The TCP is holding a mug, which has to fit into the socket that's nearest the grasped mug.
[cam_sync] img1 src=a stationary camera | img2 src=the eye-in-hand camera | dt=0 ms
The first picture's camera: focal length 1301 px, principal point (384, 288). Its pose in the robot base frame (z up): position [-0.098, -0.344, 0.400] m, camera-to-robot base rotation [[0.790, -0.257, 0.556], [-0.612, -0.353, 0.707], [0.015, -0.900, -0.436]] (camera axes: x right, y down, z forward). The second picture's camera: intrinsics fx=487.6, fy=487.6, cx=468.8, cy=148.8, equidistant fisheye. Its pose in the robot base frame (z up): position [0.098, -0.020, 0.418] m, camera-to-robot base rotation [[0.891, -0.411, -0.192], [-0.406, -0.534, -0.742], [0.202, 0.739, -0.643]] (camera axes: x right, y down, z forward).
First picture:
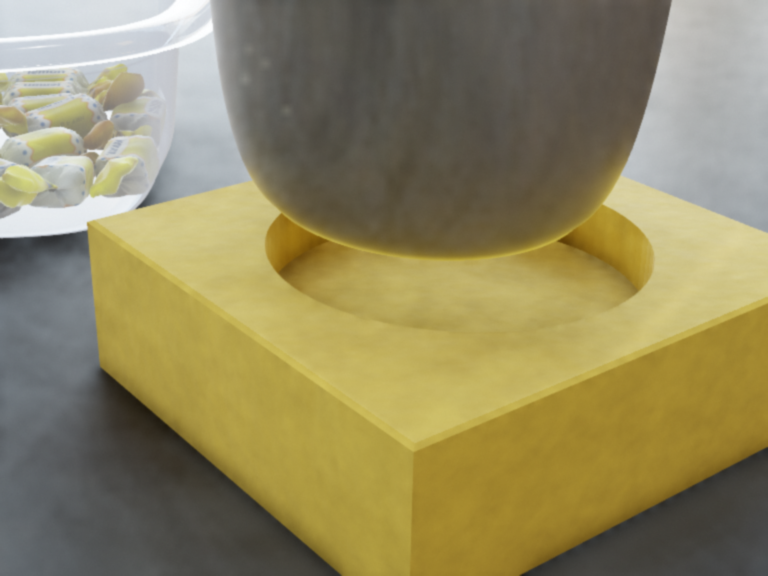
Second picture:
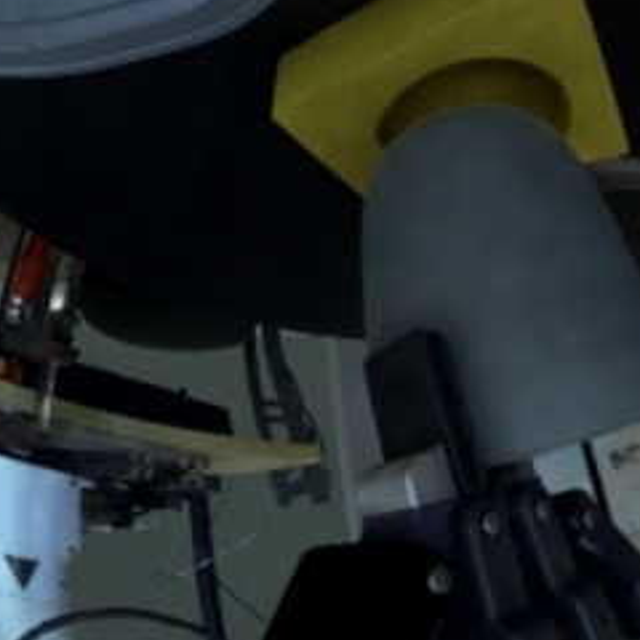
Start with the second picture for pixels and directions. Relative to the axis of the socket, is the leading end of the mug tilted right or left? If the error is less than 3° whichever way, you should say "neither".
neither
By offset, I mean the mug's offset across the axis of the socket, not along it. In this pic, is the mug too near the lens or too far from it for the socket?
Too near
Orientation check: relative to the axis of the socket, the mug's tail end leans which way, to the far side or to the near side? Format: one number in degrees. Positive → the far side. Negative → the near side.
3
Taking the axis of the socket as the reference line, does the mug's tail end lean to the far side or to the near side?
far side
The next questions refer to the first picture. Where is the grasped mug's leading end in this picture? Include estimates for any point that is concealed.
(426, 190)
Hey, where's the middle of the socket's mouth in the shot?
(458, 241)
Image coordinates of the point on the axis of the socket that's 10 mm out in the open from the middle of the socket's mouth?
(460, 196)
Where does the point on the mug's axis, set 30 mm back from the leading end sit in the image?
(436, 45)
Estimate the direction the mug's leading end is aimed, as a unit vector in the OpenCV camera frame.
[-0.05, 0.88, 0.48]
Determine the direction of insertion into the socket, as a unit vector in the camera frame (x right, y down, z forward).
[-0.01, 0.90, 0.44]
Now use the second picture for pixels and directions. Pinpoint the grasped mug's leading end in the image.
(464, 162)
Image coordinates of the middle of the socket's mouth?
(476, 138)
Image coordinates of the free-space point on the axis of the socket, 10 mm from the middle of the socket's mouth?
(482, 157)
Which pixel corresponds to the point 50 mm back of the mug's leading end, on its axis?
(498, 284)
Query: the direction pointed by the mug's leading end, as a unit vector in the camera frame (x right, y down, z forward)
[-0.22, -0.77, 0.60]
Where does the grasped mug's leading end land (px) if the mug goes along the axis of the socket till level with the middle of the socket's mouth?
(458, 140)
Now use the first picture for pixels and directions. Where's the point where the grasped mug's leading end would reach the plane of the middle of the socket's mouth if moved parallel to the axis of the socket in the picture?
(424, 243)
